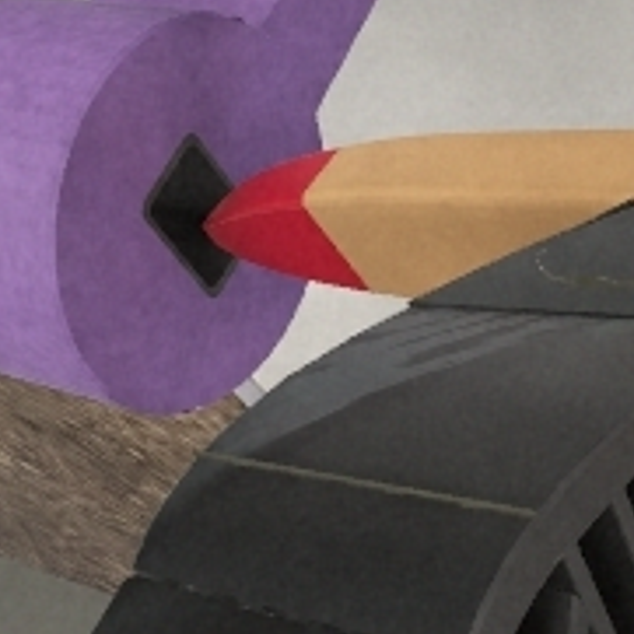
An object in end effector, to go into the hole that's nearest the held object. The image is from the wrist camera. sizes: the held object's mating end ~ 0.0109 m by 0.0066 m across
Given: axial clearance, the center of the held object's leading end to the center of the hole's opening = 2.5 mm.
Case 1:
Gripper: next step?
Tilt the object's back end 6 deg down in the image and 16 deg farther from the camera, pivoting on its leading end. Twist it 7 deg counterclockwise, as seen from its back end. Then slide it straight in.
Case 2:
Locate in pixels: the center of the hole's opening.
[202, 217]
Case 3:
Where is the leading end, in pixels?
[222, 222]
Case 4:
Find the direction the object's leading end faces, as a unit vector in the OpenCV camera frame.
[-0.66, -0.02, 0.75]
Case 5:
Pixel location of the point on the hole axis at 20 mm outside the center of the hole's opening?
[379, 251]
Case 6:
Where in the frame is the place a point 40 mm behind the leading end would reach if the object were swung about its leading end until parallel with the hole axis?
[611, 296]
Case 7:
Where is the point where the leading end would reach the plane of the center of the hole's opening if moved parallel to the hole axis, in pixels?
[202, 218]
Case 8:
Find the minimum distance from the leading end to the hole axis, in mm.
0 mm
